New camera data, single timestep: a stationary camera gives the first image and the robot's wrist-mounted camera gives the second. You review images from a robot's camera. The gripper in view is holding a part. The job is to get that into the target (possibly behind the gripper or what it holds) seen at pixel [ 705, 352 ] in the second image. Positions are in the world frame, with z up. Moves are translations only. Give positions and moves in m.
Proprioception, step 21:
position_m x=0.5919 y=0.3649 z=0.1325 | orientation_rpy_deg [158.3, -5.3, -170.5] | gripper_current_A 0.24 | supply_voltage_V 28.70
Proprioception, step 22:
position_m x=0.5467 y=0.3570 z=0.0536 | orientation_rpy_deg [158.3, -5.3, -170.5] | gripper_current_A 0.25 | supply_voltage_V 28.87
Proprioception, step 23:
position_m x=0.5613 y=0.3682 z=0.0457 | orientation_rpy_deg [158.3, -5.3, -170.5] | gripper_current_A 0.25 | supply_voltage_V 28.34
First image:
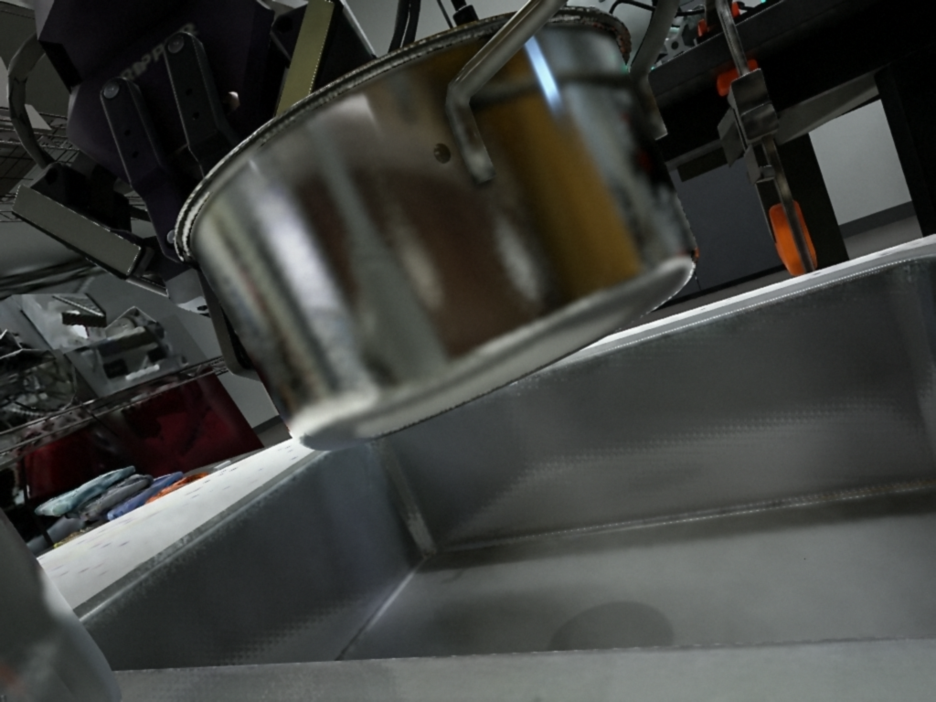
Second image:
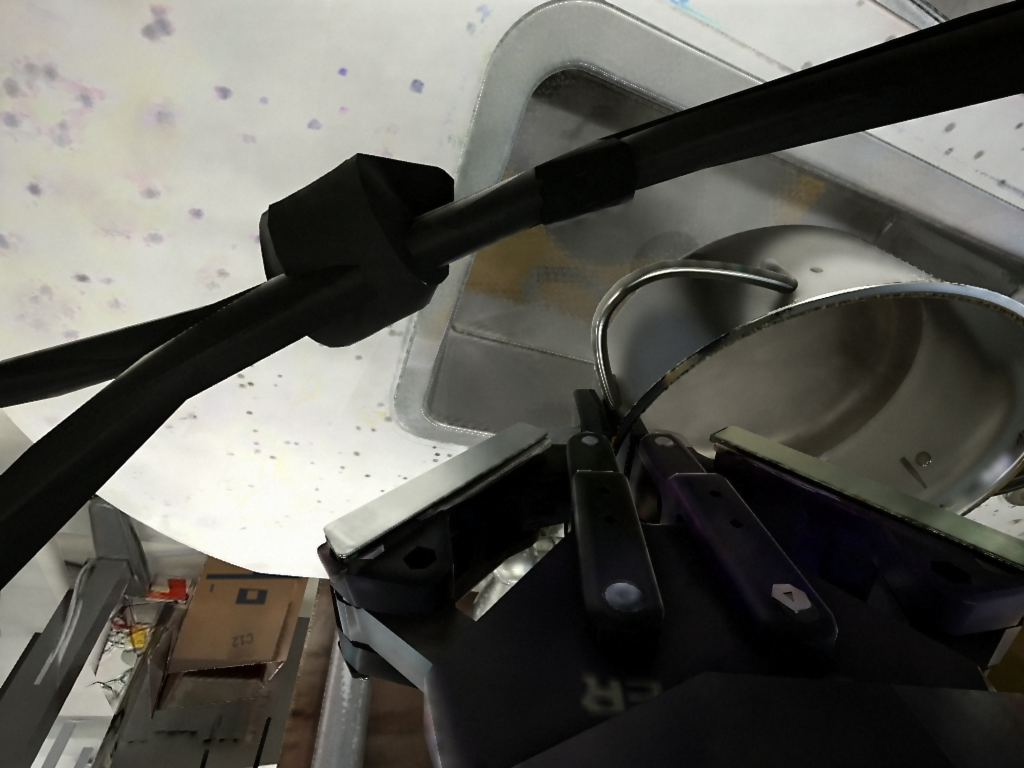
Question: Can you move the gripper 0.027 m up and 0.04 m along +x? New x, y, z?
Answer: x=0.6013 y=0.3682 z=0.0727
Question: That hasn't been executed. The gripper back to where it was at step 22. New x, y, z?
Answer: x=0.5467 y=0.3570 z=0.0536
